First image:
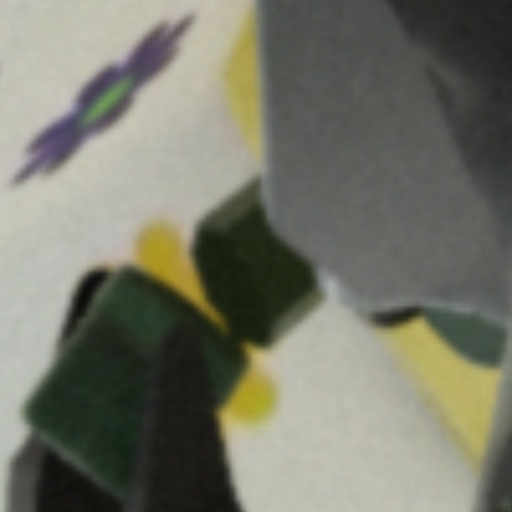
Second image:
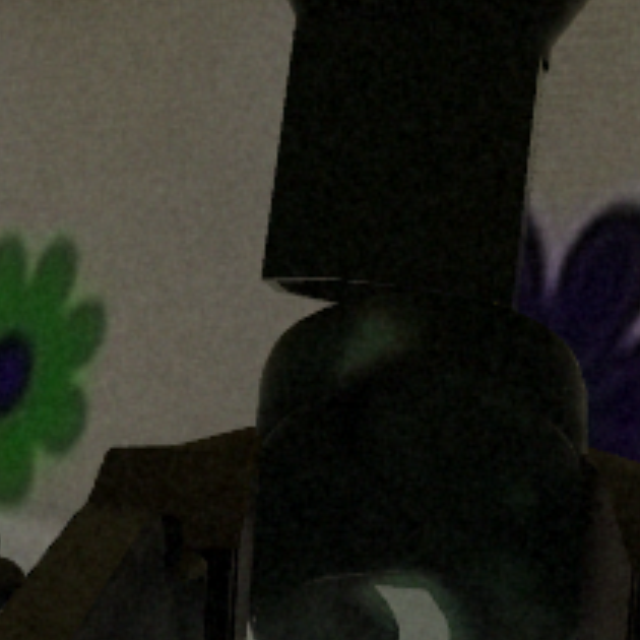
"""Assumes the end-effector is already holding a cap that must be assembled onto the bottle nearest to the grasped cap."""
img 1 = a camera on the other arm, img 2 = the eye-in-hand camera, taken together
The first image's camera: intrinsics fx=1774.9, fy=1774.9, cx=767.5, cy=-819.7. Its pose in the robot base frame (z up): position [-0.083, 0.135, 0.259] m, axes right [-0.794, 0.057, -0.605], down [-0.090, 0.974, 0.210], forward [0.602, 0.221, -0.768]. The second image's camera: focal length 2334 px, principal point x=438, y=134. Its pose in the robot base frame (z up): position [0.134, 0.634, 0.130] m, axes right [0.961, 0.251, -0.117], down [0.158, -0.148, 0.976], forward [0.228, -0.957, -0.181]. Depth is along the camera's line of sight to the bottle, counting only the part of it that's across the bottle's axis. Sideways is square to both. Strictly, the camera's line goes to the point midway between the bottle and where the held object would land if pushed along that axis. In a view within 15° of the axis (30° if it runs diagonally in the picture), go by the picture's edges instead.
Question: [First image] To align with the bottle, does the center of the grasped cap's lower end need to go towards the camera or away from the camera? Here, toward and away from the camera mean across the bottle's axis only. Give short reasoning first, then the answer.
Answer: The first image: leading end at x=190, y=306, bottle at x=231, y=286
The second image: leading end at x=423, y=369, bottle at x=391, y=299
Let g be the gap along the axis, d the offset away from the first image's camera, and s the offset downward in the first image
s ≈ -1.8 mm
In the first image it looks 7.4 mm out along the axis: 0.93 g + 0.37 d = 7.4
In the second image it looks 4.0 mm across the axis (right is positive): 0.84 d - 0.54 s = 4.0
Solving: g = 6.5 mm, d = 3.6 mm
So: Towards
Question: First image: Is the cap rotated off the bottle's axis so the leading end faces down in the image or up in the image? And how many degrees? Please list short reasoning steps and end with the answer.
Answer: Leading end at x=190, y=306
20 mm back along its center line: x=116, y=416
If it were straight, that would be at x=96, y=382
The difference has a component of 39.6 px down in the image
At about 5.81 px/mm, that's 39.6 / 5.81 = 6.8 mm
Its rear end leans asin(6.8 / 20) = 20° that way, so its leading end points up in the image
So: Up, 20°
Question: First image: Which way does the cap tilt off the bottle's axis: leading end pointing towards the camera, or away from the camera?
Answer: Towards
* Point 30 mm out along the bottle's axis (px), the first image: x=90, y=401
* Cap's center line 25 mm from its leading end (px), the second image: x=414, y=604
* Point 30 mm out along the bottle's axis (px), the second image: x=353, y=606
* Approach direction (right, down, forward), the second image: [0.12, -0.98, 0.18]
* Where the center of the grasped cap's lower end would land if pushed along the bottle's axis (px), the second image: x=431, y=303
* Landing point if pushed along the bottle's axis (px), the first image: x=219, y=282
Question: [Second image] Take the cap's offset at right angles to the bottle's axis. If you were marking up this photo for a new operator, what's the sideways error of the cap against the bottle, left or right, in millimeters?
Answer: Right, 4.0 mm
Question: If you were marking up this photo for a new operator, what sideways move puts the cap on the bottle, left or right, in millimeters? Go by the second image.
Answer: Left, 4.0 mm
